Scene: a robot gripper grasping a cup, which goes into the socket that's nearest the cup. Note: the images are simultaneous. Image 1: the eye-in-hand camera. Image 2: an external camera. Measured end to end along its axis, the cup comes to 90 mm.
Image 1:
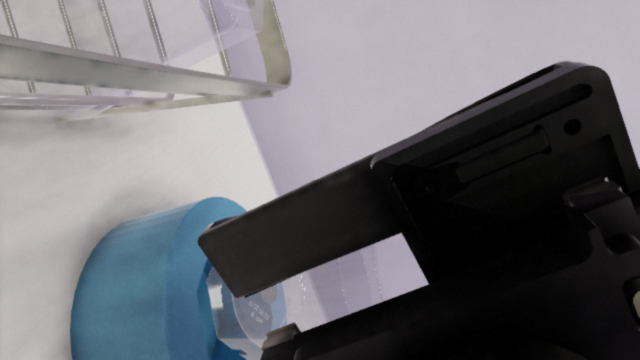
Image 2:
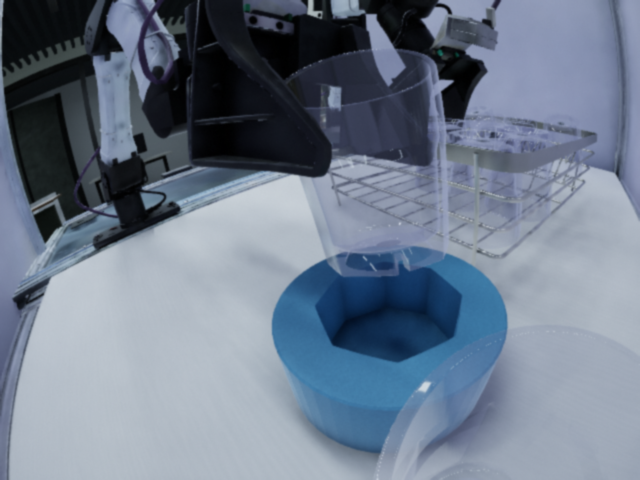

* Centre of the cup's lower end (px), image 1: (256, 292)
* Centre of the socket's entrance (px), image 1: (240, 306)
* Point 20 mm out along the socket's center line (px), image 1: (272, 300)
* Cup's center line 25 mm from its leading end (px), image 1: (295, 286)
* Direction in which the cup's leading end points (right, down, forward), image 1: [-0.81, 0.26, 0.52]
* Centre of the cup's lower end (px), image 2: (388, 254)
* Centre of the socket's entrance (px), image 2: (389, 302)
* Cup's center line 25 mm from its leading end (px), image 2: (381, 207)
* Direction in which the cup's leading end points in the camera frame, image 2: [0.20, 0.96, 0.20]
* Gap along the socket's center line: 19 mm
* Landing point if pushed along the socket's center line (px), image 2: (389, 283)
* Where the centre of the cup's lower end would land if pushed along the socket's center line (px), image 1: (223, 298)

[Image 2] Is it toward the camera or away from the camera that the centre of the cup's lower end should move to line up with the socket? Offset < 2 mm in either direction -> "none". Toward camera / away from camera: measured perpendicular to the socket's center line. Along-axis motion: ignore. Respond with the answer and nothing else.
Toward

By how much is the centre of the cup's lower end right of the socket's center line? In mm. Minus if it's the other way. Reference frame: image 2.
0

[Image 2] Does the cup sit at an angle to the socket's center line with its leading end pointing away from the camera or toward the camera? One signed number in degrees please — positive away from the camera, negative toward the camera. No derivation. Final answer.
-14

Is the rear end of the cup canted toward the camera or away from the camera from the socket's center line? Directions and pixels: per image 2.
Away

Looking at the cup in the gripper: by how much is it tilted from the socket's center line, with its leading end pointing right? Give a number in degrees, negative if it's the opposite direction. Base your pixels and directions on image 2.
7

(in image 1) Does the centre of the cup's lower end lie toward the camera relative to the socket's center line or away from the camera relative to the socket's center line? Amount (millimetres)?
15 mm toward

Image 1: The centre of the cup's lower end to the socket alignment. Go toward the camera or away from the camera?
Away

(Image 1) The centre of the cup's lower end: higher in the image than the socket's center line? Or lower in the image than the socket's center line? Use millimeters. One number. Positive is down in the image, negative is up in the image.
-5

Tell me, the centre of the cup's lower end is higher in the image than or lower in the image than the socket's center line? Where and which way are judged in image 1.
Higher
